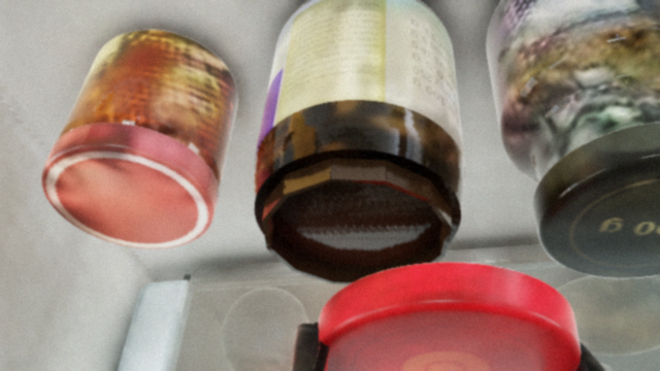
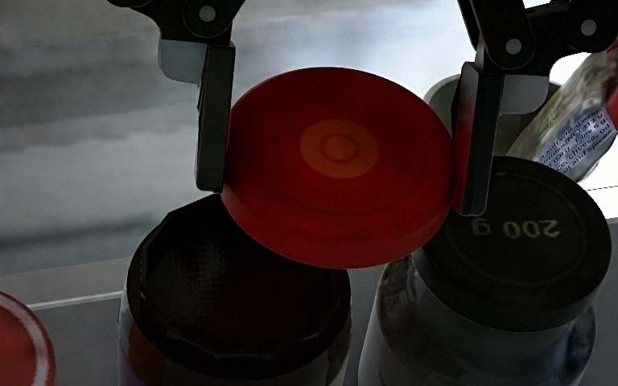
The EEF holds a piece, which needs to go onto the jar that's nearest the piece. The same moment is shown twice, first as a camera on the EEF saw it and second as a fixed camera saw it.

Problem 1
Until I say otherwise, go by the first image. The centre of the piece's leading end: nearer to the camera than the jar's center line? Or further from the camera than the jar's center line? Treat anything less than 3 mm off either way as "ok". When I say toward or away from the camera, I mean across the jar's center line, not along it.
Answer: nearer

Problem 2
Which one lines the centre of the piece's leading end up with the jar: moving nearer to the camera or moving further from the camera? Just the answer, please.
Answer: further

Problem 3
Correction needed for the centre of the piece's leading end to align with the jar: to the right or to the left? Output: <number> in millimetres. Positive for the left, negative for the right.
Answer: 24
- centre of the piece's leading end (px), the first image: (442, 328)
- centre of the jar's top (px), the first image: (355, 238)
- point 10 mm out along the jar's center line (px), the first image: (354, 267)
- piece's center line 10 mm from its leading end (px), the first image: (444, 366)
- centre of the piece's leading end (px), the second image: (334, 175)
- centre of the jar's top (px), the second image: (241, 270)
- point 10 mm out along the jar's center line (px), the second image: (243, 248)
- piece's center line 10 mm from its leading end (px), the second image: (339, 150)
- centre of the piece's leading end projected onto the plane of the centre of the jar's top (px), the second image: (321, 249)
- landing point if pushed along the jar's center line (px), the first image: (435, 226)
